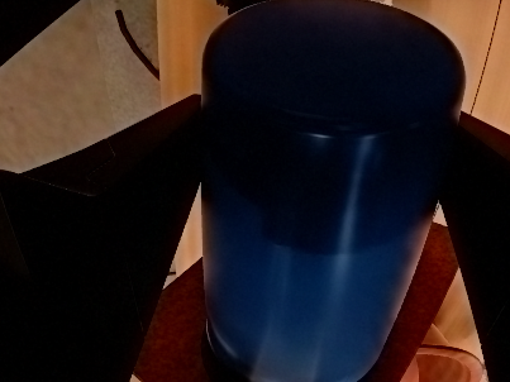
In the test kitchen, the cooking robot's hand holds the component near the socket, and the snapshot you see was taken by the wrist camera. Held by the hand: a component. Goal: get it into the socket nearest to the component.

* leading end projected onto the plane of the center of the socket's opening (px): [294, 342]
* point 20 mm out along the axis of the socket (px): [289, 315]

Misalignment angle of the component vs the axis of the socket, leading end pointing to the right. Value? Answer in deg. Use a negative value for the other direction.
-2

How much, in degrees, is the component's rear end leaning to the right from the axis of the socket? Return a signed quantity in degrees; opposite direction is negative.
2
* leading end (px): [297, 320]
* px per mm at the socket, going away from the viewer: 2.3

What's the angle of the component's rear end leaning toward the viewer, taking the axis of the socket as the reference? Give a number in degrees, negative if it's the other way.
3
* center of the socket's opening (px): [287, 342]
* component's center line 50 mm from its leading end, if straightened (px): [307, 224]
